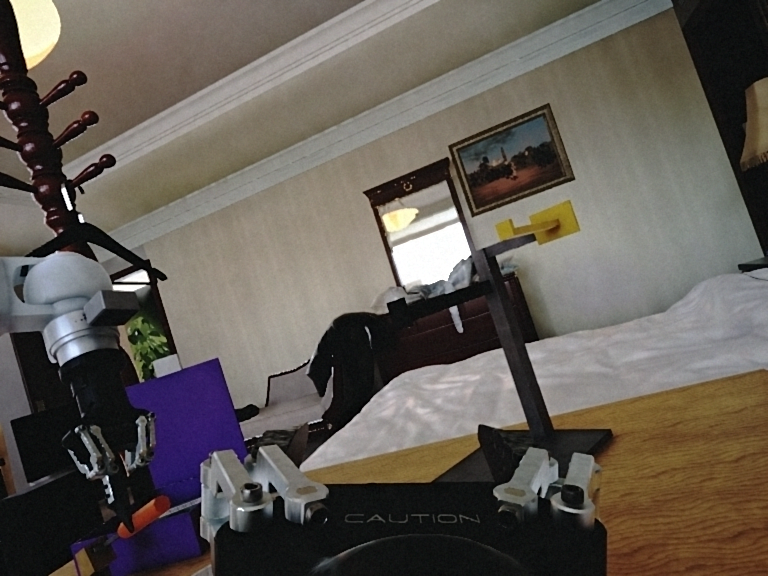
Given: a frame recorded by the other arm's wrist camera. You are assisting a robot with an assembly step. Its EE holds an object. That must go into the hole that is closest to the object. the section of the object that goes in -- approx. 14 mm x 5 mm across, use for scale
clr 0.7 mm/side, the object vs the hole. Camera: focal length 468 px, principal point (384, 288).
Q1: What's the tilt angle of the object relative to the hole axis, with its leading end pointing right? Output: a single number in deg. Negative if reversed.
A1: -2
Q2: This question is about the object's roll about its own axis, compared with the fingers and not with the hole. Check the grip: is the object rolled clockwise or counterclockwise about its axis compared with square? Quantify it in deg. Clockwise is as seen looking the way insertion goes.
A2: 6° counterclockwise
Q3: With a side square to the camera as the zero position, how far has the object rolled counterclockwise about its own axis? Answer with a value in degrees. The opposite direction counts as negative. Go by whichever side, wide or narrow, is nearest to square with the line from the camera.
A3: -10
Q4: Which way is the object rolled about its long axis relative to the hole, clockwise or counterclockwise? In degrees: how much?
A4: 3° clockwise
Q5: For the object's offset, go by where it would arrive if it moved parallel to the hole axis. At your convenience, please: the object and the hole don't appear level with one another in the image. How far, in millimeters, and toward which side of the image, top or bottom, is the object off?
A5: Toward the bottom, 2.3 mm
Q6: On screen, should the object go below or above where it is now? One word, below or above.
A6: above
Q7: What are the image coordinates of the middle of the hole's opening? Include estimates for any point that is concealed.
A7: (97, 546)
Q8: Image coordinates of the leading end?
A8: (100, 547)
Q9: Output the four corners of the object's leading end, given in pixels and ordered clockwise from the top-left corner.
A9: (92, 548), (105, 542), (107, 546), (94, 552)
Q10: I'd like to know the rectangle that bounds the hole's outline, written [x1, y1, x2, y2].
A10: [89, 540, 105, 553]
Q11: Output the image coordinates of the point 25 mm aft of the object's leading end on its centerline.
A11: (110, 539)
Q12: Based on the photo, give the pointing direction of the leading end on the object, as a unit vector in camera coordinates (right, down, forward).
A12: [-0.72, 0.56, 0.41]
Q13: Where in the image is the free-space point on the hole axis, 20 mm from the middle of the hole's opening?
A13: (105, 540)
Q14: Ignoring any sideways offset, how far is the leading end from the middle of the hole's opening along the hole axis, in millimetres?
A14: 5.4 mm
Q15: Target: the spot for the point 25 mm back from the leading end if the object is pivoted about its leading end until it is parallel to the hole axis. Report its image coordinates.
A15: (110, 539)
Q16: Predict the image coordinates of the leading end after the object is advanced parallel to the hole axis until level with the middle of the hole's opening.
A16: (97, 549)
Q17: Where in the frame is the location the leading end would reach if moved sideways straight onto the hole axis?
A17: (99, 544)
